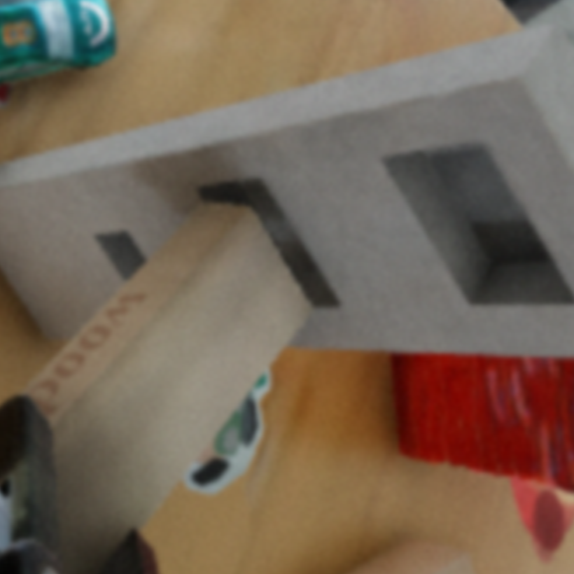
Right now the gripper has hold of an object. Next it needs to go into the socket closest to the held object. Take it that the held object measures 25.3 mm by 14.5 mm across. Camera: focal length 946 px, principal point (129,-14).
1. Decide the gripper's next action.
Tilt the object's tail end 7° nearer to the camera, pivoting on its leading end. Roll it 6° anticlockwise, as seen from its tail end. Then push it straight in.

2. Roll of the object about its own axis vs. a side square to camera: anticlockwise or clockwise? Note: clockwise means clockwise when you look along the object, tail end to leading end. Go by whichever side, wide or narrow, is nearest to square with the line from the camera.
clockwise
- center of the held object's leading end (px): (258,254)
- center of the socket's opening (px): (266,245)
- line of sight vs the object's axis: 63°
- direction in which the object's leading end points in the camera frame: [0.66, -0.53, 0.53]
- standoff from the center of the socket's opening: 2.9 mm
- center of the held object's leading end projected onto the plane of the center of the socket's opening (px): (265,244)
